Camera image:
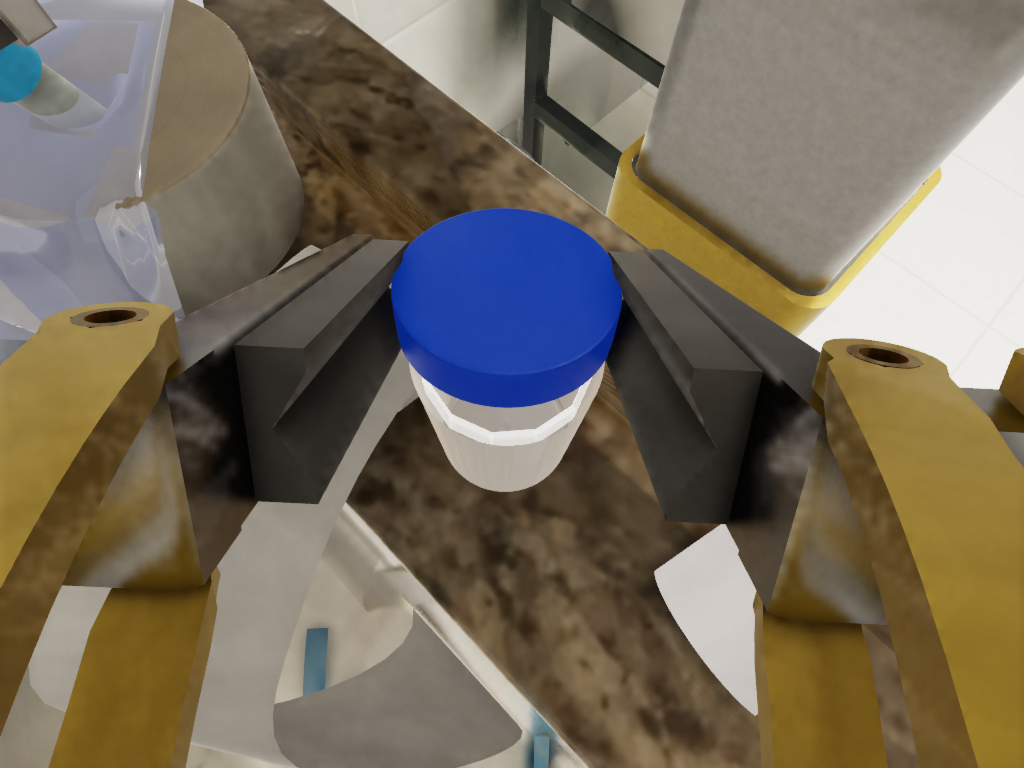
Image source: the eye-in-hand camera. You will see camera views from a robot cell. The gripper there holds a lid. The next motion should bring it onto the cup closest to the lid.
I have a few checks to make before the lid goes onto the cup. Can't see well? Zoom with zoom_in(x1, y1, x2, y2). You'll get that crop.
zoom_in(280, 100, 690, 510)
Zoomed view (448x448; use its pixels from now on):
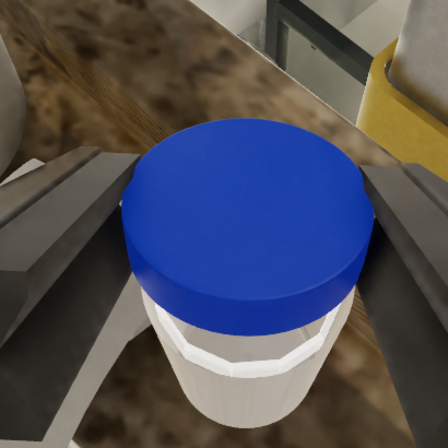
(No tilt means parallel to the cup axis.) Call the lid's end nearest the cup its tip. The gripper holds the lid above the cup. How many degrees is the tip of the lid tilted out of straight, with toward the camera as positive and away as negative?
+12.4°
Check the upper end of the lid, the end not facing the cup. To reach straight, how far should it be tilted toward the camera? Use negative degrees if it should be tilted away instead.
12.4°
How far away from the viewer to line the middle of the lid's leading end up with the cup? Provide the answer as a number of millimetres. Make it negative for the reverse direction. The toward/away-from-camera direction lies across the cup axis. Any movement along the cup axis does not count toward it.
-3
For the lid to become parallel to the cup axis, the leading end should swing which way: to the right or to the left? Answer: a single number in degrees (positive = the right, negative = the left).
0.6
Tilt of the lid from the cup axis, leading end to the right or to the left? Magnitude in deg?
left, 0.6°
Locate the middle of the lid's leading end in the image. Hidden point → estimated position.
x=247, y=236
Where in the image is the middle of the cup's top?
x=248, y=279
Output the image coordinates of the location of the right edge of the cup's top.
x=343, y=281
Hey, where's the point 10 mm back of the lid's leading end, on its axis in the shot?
x=248, y=199
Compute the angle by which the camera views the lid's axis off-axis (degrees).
41.6°
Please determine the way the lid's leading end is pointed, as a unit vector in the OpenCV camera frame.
[-0.04, 0.57, 0.82]
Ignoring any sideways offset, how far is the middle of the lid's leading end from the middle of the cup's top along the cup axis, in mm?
12 mm
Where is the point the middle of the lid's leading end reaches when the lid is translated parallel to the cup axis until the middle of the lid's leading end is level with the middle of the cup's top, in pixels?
x=246, y=264
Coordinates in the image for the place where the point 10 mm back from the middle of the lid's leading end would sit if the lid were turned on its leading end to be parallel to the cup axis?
x=247, y=209
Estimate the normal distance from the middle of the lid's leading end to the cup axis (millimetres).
3 mm
